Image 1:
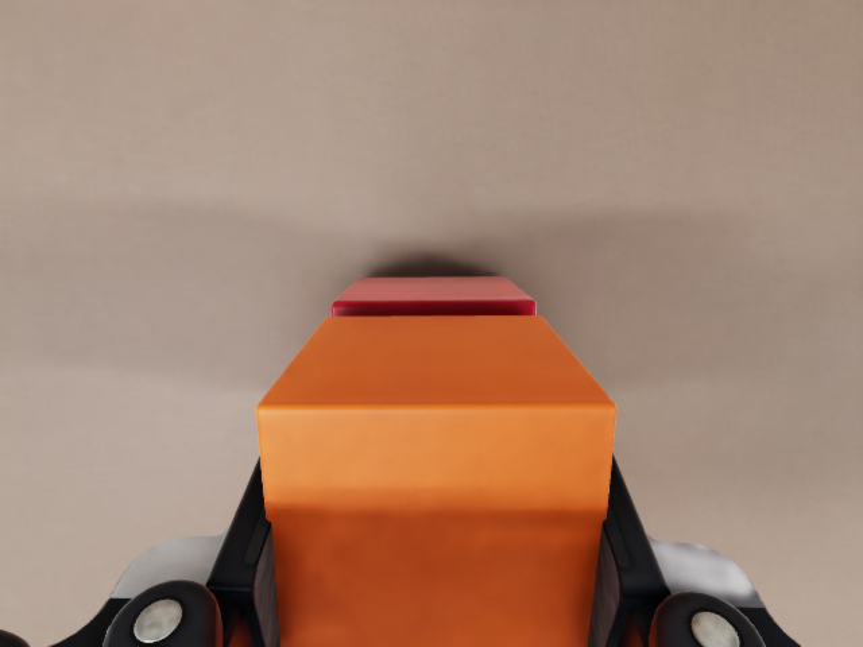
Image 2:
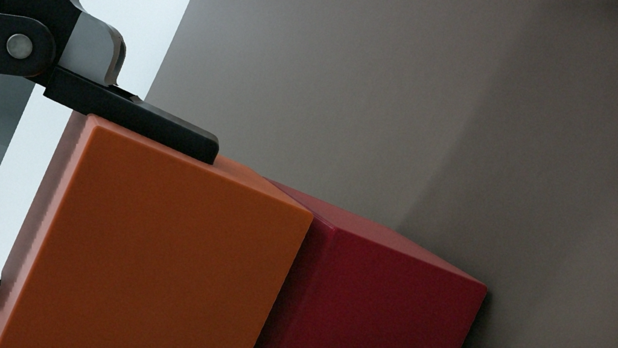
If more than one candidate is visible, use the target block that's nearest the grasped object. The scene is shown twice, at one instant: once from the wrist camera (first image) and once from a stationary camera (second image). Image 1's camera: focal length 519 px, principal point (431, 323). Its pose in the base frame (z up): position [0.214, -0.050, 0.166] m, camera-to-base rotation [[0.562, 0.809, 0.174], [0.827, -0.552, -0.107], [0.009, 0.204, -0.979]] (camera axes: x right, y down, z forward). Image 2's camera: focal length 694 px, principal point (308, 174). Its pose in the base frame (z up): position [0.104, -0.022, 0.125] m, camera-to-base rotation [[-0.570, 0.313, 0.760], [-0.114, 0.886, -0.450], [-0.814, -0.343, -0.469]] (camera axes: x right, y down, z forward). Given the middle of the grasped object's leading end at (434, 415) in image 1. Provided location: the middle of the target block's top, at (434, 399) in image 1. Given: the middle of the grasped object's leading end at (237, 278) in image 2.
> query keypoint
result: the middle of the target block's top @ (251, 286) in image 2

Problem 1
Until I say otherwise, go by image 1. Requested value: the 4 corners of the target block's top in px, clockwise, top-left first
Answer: (329, 300), (538, 299), (531, 490), (338, 492)
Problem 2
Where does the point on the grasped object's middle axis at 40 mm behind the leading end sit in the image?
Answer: (435, 520)
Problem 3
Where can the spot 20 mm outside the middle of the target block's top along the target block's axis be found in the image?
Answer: (436, 433)
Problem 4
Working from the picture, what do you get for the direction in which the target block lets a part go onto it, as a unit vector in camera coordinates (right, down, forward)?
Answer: [-0.01, -0.20, 0.98]
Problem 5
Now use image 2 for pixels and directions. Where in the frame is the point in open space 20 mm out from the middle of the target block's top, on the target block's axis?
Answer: (177, 263)
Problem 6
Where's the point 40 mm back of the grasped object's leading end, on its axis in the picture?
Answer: (81, 224)
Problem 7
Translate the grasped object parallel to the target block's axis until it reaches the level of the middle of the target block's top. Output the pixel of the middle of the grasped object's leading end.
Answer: (247, 281)
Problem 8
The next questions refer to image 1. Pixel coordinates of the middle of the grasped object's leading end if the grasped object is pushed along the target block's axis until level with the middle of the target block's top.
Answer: (434, 411)
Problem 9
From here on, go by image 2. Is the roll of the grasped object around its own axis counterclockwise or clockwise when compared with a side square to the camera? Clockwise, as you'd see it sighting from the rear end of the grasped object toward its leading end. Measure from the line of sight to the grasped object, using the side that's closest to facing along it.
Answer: clockwise
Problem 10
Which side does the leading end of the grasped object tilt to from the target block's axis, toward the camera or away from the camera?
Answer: toward
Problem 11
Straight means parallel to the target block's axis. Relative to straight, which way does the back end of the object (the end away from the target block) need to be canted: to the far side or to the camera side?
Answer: Camera side
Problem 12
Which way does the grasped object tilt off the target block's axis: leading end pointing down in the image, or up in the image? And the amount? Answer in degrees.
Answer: down, 1°
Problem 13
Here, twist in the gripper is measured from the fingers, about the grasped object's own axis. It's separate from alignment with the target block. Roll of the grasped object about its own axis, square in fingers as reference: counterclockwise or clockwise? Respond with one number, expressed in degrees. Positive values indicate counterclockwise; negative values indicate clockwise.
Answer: 1
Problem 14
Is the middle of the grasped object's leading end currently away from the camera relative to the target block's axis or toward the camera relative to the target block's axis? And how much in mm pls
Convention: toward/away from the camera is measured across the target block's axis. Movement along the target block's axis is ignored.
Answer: away, 2.9 mm
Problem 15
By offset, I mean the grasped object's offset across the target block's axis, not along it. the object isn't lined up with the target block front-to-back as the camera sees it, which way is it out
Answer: back, away from the camera
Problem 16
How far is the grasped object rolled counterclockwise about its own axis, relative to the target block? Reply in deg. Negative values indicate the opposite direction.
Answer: 0
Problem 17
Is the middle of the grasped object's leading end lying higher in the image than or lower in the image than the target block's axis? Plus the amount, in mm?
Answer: higher, 0.9 mm
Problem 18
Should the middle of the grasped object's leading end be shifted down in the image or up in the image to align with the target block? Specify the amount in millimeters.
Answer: down, 0.9 mm
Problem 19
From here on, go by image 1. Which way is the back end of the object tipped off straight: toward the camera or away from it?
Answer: The back end is tipped away from the camera.
